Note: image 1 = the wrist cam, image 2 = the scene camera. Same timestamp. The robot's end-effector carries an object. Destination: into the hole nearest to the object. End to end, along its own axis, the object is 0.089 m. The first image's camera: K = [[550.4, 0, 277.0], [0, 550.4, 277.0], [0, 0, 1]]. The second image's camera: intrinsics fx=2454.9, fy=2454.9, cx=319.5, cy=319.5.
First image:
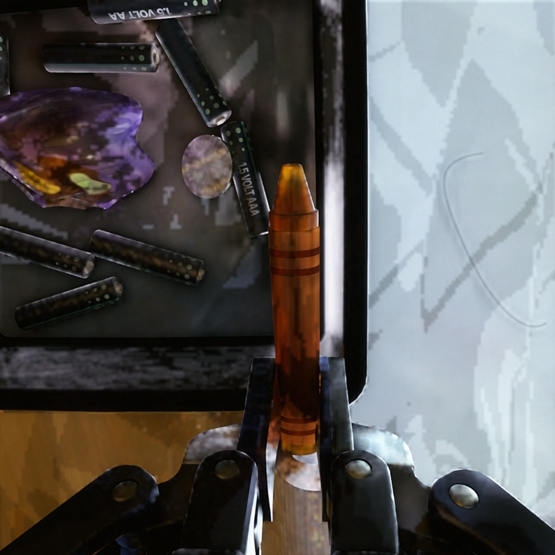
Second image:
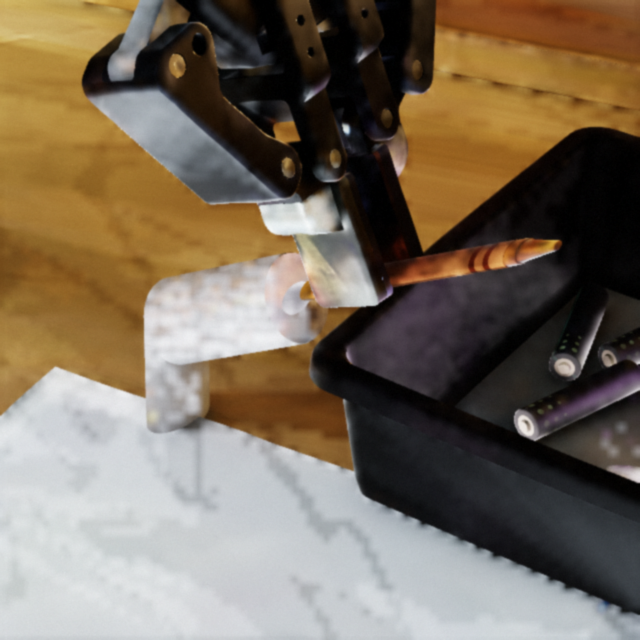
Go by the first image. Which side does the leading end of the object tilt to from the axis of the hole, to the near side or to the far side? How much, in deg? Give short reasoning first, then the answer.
Leading end at [300, 449]
50 mm back along its center line: [296, 313]
If it were straight, that would be at [295, 315]
The difference has a component of 1.5 px to the far side
At about 2.42 px/mm, that's 1.5 / 2.42 = 0.6 mm
Its tail end leans asin(0.6 / 50) = 1° that way, so its leading end points to the near side
Answer: Near side, 1°

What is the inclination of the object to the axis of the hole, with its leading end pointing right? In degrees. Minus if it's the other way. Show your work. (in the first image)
Leading end at [300, 449]
50 mm back along its center line: [296, 313]
If it were straight, that would be at [295, 315]
The difference has a component of 0.4 px right
At about 4.02 px/mm, that's 0.4 / 4.02 = 0.1 mm
Its tail end leans asin(0.1 / 50) = 0° that way
Answer: 0

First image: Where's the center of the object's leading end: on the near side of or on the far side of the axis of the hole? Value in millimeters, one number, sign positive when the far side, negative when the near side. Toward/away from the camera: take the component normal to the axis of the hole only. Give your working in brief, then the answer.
The first image: leading end at [300, 449], hole at [314, 453]
The second image: leading end at [310, 289], hole at [296, 298]
Let g be the gap along the axis, d the offset away from the first image's camera, and s the offset to the right in the first image
s ≈ -4.3 mm
In the first image it looks 1.1 mm out along the axis: 0.63 g + 0.77 d + 0.02 s = 1.1
In the second image it looks -1.8 mm across the axis (down is positive): 0.93 d + 0.38 s = -1.8
Solving: g = 2.1 mm, d = -0.2 mm
Answer: -0.2

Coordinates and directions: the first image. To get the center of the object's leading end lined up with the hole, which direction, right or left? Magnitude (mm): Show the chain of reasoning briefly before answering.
Leading end at [300, 449], hole at [314, 453]
Gap along the axis ≈ 2.0 mm
Pushed straight in, it lands at [300, 453]
Its miss has a component of 14.5 px left
Scale that way ≈ 3.34 px/mm
Offset = 14.5 / 3.34 = 4.3 mm
Answer: Right, 4.3 mm
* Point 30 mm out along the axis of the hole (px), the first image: [314, 379]
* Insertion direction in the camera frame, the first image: [0.04, 0.84, 0.54]
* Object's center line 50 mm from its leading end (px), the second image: [444, 265]
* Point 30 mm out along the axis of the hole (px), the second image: [374, 283]
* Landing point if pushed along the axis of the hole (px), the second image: [305, 289]
